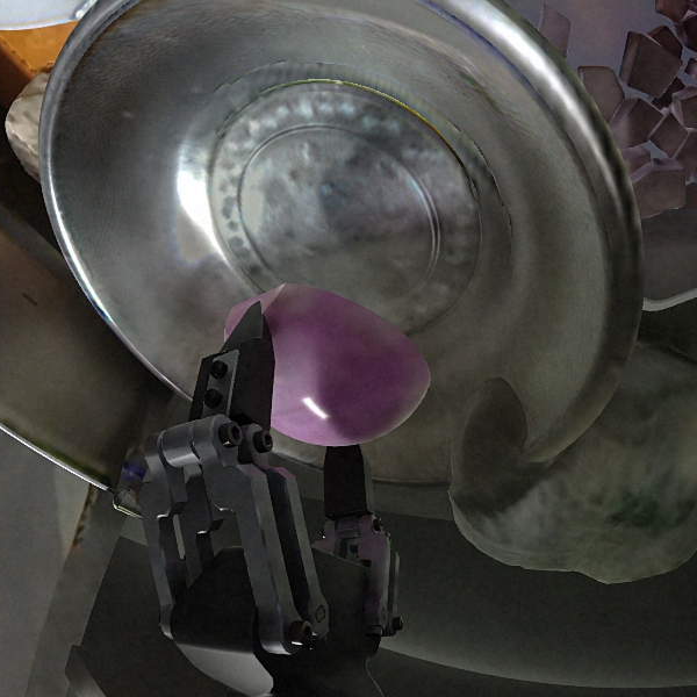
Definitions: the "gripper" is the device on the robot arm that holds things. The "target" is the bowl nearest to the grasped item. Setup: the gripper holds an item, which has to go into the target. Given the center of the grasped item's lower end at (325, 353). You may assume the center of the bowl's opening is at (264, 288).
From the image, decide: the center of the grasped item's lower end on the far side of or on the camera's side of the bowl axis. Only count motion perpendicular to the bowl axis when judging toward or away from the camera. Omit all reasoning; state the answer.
camera's side
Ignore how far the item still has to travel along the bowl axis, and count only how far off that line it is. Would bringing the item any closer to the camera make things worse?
Yes
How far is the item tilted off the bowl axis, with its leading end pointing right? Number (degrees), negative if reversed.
+5.7
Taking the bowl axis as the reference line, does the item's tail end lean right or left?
left
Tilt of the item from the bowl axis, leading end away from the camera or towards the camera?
towards
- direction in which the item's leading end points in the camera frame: [0.42, -0.82, 0.39]
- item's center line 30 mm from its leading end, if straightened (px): (302, 413)
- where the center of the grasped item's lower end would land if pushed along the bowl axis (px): (344, 302)
